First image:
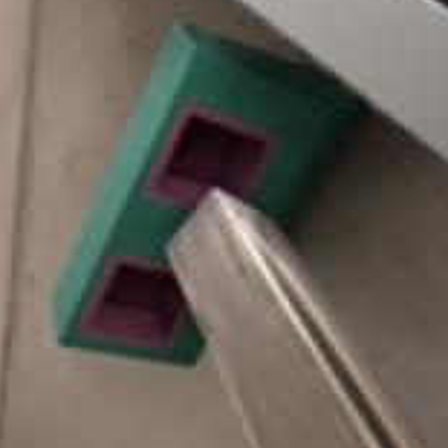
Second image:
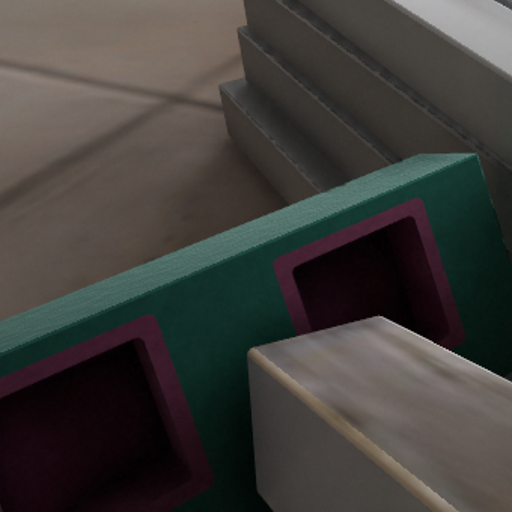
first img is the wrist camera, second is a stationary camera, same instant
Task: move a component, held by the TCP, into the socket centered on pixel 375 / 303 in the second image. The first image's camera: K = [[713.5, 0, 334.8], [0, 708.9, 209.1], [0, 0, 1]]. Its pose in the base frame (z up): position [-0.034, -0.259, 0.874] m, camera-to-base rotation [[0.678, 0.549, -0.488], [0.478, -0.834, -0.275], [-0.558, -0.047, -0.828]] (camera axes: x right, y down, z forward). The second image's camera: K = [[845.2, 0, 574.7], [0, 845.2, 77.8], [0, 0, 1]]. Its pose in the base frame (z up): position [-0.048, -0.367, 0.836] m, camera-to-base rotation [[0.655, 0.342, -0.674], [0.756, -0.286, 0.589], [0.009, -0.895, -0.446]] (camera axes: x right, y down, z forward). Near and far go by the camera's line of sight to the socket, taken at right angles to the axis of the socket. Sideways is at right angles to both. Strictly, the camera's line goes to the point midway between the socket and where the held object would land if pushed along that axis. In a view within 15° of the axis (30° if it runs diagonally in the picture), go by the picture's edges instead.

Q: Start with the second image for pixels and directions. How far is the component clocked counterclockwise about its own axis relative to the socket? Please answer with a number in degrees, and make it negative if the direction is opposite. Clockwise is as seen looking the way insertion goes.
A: -13
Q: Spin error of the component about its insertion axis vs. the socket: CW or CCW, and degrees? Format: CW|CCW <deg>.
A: CW 13
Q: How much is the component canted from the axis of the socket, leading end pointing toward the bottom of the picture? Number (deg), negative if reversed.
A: -3
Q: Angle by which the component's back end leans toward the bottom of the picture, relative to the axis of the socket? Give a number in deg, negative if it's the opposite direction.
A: +3
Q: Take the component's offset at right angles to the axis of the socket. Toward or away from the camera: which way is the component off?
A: Toward the camera
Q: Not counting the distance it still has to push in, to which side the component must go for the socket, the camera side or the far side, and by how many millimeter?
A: To the far side, 4 mm.
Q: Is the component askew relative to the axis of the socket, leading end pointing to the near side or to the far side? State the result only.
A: Near side
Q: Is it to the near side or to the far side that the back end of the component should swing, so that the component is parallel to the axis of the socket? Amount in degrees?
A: Near side, 3°
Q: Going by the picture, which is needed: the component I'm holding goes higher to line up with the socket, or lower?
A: higher
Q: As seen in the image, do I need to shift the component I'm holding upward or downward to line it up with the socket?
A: upward
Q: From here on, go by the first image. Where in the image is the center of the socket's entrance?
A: (212, 166)
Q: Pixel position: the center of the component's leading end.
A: (221, 235)
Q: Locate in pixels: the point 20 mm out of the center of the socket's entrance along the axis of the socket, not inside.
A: (231, 200)
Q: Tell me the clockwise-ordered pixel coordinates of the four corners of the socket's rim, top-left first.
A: (190, 113), (269, 142), (232, 213), (153, 189)
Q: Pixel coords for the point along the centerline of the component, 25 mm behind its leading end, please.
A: (251, 288)
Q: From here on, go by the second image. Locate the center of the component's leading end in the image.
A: (323, 401)
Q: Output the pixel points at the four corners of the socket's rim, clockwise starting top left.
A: (290, 268), (413, 213), (451, 334), (335, 399)
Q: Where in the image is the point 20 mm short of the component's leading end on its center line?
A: (375, 442)
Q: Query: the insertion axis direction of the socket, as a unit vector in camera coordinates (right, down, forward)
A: [-0.60, 0.07, 0.80]
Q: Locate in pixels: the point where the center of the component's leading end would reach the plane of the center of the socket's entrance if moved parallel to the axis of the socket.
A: (306, 390)
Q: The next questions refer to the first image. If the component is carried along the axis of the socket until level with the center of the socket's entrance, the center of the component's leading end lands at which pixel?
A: (214, 221)
